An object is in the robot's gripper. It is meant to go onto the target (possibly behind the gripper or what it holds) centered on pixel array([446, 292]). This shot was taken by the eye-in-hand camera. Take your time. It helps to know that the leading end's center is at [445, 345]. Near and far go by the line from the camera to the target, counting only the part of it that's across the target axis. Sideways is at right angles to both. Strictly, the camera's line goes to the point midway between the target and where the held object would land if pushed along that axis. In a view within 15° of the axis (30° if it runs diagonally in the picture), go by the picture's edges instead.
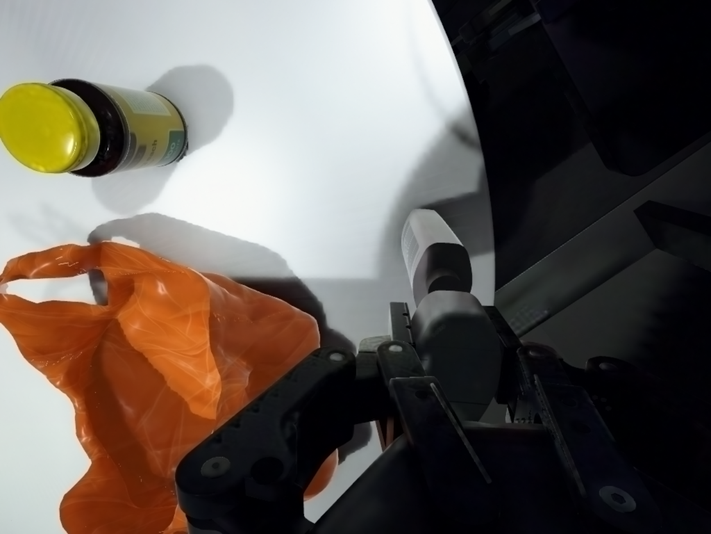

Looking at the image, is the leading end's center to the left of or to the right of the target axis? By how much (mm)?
left, 8.7 mm

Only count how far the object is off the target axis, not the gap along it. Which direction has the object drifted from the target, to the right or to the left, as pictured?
It has drifted to the left.

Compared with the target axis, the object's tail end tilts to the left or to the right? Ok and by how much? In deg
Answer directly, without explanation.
0 deg

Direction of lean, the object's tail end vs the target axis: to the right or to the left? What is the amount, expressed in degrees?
0 deg

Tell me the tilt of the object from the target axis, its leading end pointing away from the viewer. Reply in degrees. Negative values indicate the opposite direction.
0

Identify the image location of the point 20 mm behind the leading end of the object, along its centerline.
[455, 374]

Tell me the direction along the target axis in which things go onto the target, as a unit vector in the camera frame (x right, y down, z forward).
[0.04, -0.32, 0.95]

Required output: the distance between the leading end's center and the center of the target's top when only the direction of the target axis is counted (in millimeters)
51.3 mm

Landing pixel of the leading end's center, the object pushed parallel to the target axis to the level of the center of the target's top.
[428, 294]

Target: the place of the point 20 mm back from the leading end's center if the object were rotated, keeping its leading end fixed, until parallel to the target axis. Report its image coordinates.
[454, 374]
